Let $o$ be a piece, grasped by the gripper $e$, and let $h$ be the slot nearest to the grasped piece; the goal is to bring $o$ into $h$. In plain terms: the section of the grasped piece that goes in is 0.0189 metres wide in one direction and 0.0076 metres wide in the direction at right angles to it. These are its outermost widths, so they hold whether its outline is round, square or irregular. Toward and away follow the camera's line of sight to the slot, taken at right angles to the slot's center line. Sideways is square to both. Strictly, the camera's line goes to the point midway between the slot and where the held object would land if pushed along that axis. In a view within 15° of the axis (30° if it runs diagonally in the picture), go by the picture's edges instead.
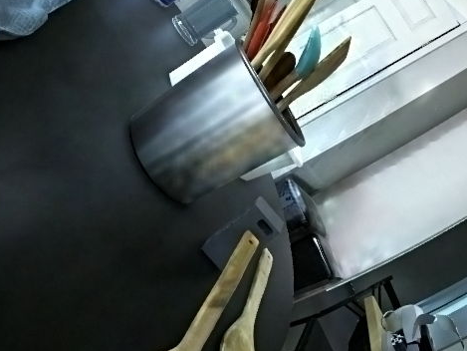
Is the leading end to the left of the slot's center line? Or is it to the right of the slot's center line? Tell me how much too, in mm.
left, 8.0 mm
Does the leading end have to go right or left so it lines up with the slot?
right
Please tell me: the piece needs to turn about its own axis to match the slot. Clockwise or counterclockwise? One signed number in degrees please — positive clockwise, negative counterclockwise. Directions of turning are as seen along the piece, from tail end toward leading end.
0
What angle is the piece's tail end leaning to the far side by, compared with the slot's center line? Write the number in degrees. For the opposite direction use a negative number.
-1
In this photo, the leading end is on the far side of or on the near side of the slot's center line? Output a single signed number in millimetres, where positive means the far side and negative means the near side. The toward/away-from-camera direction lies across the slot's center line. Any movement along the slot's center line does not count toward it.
+10.9
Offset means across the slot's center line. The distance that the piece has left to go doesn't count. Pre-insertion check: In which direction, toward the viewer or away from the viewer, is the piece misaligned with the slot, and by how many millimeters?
Away from the viewer, 10.9 mm
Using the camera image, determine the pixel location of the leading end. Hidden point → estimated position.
(252, 237)
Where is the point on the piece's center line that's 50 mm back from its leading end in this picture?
(242, 256)
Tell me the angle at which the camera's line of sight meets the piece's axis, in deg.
24°
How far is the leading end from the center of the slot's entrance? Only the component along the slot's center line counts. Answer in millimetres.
Unclear at this size: probably 0 to 38 mm. A closer look would settle it.
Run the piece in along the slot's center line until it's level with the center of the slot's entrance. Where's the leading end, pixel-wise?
(254, 232)
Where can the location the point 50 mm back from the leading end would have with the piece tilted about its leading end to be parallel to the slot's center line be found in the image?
(242, 256)
